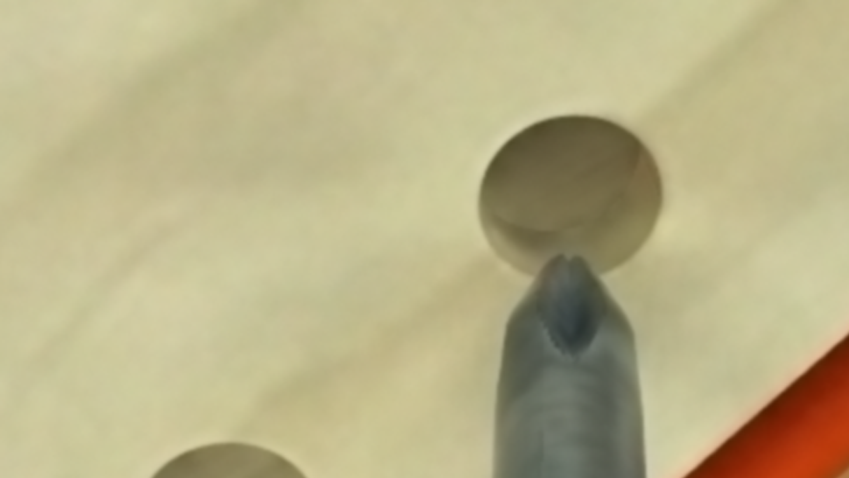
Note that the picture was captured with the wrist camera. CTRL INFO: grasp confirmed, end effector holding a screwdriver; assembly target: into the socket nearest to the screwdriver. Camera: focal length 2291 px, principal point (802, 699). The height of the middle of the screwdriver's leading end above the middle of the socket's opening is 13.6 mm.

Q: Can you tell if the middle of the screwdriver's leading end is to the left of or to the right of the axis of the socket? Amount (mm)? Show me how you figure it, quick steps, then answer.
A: Leading end at (568, 276), socket at (571, 202)
Gap along the axis ≈ 13.6 mm
Pushed straight in, it lands at (540, 194)
Its miss has a component of 26.3 px to the left
Scale that way ≈ 12.45 px/mm
Offset = 26.3 / 12.45 = 2.1 mm
Final answer: 2.1 mm left
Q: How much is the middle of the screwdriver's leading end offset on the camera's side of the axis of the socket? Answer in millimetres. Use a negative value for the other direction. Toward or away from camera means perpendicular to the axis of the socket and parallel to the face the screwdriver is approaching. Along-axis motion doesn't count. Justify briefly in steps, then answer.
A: Leading end at (568, 276), socket at (571, 202)
Gap along the axis ≈ 13.6 mm
Pushed straight in, it lands at (540, 194)
Its miss has a component of 17.4 px nearer to the camera
Scale that way ≈ 11.28 px/mm
Offset = 17.4 / 11.28 = 1.5 mm
Final answer: 1.5
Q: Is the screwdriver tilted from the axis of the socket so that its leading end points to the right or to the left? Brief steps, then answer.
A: Leading end at (568, 276)
20 mm back along its center line: (568, 420)
If it were straight, that would be at (615, 416)
The difference has a component of 45.3 px to the left
At about 14.48 px/mm, that's 45.3 / 14.48 = 3.1 mm
Its rear end leans asin(3.1 / 20) = 9° that way, so its leading end points to the right
Final answer: right
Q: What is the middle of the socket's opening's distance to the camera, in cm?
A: 19.0 cm
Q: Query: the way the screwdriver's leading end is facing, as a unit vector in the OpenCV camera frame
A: [-0.08, -0.64, 0.76]
